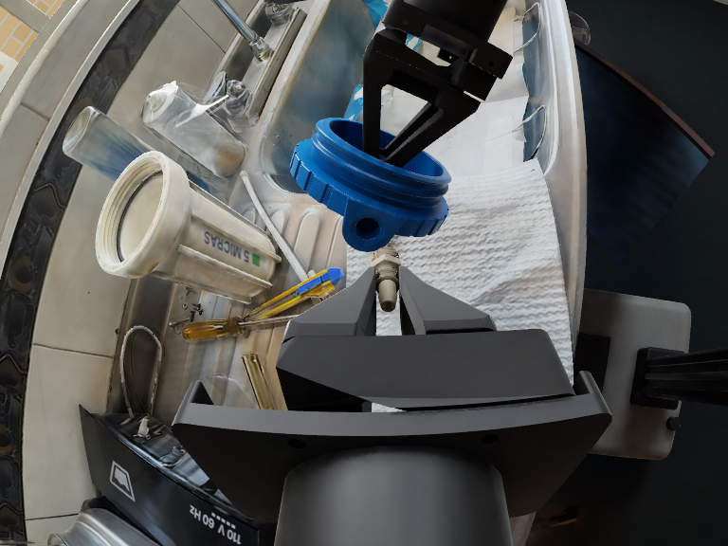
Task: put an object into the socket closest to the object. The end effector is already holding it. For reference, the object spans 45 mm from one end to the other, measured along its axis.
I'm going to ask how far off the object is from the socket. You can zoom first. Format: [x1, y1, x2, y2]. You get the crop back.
[310, 170, 470, 330]
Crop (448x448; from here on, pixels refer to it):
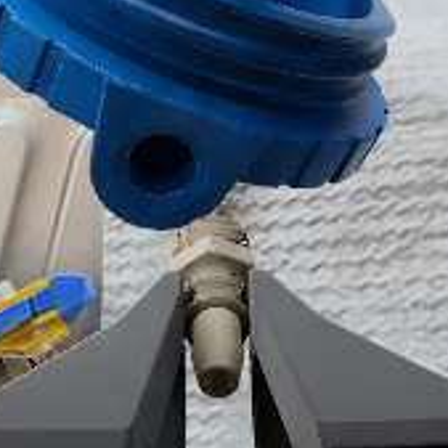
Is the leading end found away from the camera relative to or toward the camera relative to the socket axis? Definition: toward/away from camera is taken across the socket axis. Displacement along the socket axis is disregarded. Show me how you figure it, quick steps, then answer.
Leading end at (213, 247), socket at (161, 170)
Gap along the axis ≈ 17.8 mm
Pushed straight in, it lands at (208, 197)
Its miss has a component of 29.3 px away from the camera
Scale that way ≈ 4.44 px/mm
Offset = 29.3 / 4.44 = 6.6 mm
=> Away
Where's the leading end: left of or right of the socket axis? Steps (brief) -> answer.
Leading end at (213, 247), socket at (161, 170)
Gap along the axis ≈ 17.8 mm
Pushed straight in, it lands at (208, 197)
Its miss has a component of 45.5 px right
Scale that way ≈ 5.13 px/mm
Offset = 45.5 / 5.13 = 8.9 mm
=> Right
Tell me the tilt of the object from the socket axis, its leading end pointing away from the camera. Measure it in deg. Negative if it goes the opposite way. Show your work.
If it were straight, the object would be seen about 34° from end-on
It's seen about 26° from end-on
Its rear end leans 34 - 26 = 8° toward the camera, so its leading end points away from the camera
=> 8
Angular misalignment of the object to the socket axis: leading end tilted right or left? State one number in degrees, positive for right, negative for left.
1
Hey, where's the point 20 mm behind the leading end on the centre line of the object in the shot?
(215, 300)
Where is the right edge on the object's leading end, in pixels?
(249, 245)
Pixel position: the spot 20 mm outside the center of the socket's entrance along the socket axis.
(162, 225)
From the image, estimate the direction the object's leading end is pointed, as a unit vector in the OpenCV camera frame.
[0.03, -0.47, 0.88]
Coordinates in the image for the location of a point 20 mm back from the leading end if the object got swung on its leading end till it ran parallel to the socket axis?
(219, 313)
